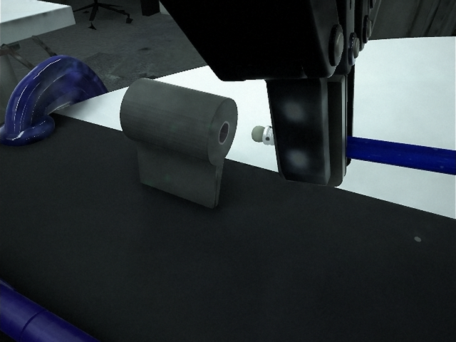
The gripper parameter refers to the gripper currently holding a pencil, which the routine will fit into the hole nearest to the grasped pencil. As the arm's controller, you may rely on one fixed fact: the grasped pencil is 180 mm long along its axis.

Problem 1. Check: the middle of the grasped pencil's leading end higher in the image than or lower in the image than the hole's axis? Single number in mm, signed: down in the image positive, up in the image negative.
-2.8
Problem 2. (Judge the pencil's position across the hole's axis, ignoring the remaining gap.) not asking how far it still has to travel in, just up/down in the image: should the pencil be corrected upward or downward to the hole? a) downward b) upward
a
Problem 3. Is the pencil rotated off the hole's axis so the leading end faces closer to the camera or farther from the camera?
farther
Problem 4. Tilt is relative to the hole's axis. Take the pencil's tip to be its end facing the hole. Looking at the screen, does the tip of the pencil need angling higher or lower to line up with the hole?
Higher
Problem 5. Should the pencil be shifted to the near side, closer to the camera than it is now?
No
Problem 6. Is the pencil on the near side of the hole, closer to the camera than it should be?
Yes
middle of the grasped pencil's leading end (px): (252, 132)
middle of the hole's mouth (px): (223, 132)
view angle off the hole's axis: 69°
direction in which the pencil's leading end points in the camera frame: [-0.89, -0.19, 0.42]
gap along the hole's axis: 11.6 mm
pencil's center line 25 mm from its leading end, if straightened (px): (318, 150)
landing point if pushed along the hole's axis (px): (224, 125)
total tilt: 8°
